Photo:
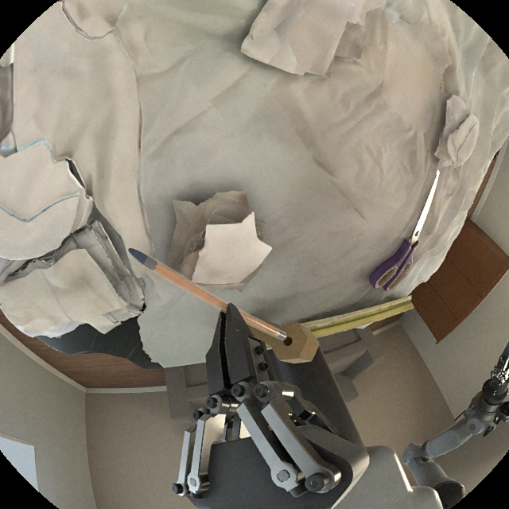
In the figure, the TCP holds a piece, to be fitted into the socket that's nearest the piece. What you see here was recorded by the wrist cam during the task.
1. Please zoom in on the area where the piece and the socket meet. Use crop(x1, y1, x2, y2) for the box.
crop(230, 280, 330, 380)
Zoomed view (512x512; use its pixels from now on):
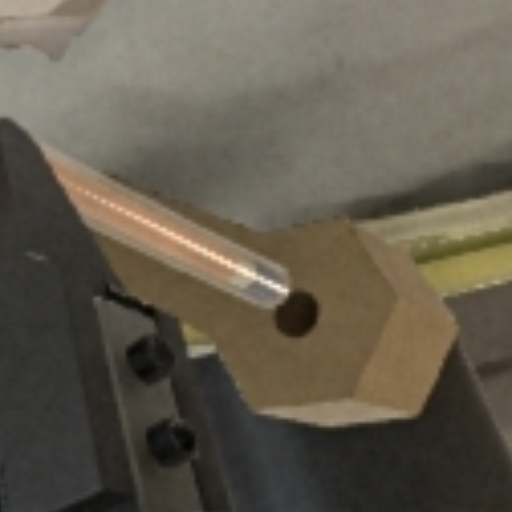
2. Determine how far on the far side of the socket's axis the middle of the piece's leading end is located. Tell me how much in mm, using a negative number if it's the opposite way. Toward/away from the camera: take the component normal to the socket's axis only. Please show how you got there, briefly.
Leading end at (273, 288), socket at (296, 313)
Gap along the axis ≈ 26.2 mm
Pushed straight in, it lands at (337, 313)
Its miss has a component of 38.0 px nearer to the camera
Scale that way ≈ 4.53 px/mm
Offset = 38.0 / 4.53 = 8.4 mm
Final answer: -8.4
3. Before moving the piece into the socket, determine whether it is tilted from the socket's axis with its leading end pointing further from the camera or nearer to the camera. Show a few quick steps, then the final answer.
Leading end at (273, 288)
30 mm back along its center line: (163, 234)
If it were straight, that would be at (181, 249)
The difference has a component of 23.2 px further from the camera
At about 5.3 px/mm, that's 23.2 / 5.3 = 4.4 mm
Its rear end leans asin(4.4 / 30) = 8° that way, so its leading end points nearer to the camera
Final answer: Nearer
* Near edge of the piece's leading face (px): (290, 294)
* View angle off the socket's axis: 29°
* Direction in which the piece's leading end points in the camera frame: [0.65, 0.52, 0.55]
